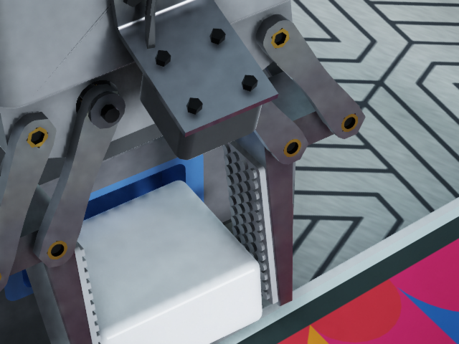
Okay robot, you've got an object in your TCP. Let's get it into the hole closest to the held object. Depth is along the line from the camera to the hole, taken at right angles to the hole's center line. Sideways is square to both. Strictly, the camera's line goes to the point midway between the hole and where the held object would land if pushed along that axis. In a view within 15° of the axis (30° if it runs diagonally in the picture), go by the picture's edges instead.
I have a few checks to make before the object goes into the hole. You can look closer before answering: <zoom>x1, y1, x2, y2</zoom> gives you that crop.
<zoom>0, 74, 270, 344</zoom>
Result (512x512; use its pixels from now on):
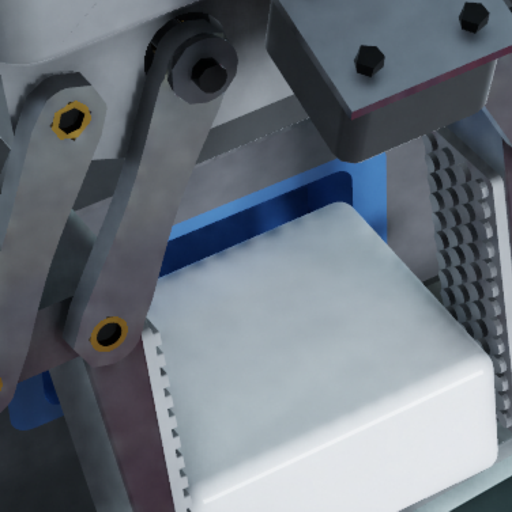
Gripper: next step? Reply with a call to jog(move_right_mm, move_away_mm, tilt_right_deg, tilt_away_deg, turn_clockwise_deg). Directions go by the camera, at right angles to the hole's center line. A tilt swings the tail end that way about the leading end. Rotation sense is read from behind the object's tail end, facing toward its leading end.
jog(1.2, -2.7, -3, 5, 0)
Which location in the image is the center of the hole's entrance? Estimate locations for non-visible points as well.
[199, 287]
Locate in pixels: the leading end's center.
[205, 308]
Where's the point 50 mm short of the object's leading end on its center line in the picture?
[350, 483]
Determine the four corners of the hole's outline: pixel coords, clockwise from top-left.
[31, 297], [351, 165], [354, 278], [46, 410]
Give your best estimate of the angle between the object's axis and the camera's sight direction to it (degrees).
47 degrees
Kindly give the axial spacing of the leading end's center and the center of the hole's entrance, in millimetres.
2.3 mm
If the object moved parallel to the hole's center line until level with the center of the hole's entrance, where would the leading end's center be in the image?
[199, 299]
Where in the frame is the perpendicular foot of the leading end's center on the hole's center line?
[205, 296]
